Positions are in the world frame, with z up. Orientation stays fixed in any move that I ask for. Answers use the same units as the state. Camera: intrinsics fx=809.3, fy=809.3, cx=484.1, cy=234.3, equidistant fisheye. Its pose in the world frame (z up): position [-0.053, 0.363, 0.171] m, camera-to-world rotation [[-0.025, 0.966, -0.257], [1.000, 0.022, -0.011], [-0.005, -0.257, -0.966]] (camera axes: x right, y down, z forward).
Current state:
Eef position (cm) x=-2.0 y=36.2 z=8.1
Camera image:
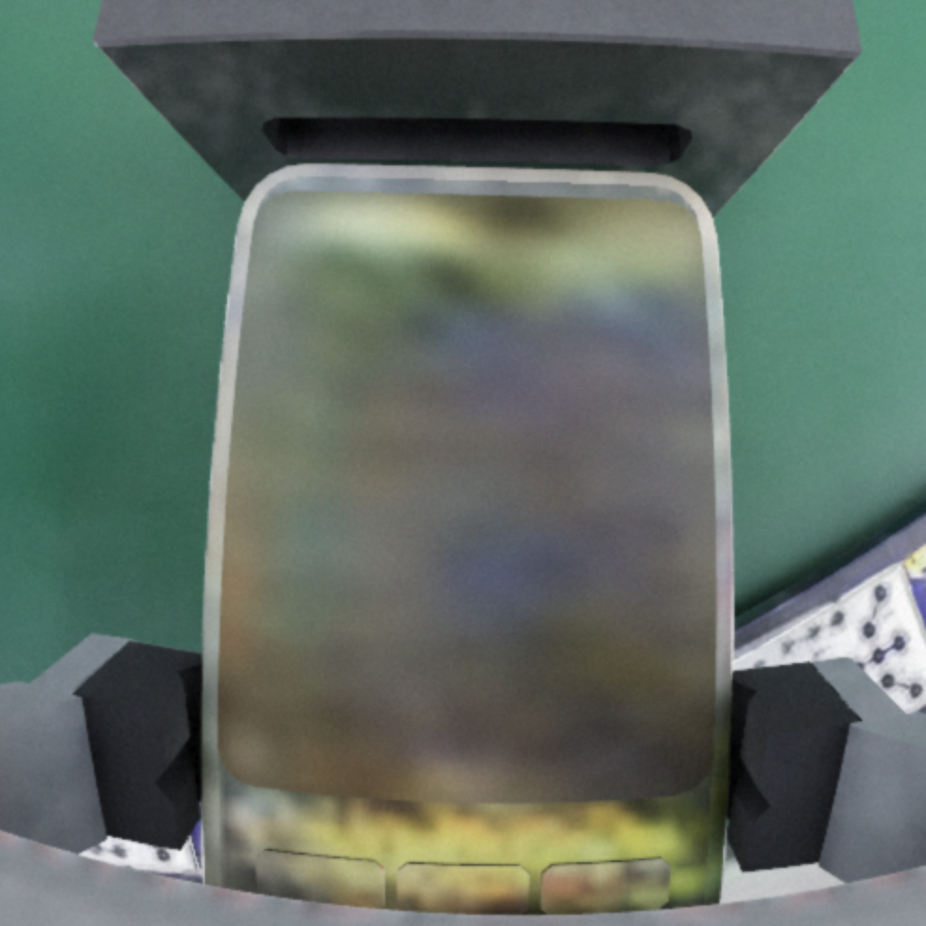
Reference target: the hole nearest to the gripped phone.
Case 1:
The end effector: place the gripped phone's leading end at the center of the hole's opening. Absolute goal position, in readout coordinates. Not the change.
x=-3.0 y=36.1 z=7.0
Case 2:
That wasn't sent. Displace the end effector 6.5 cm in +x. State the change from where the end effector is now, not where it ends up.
x=6.5 y=0.0 z=0.0
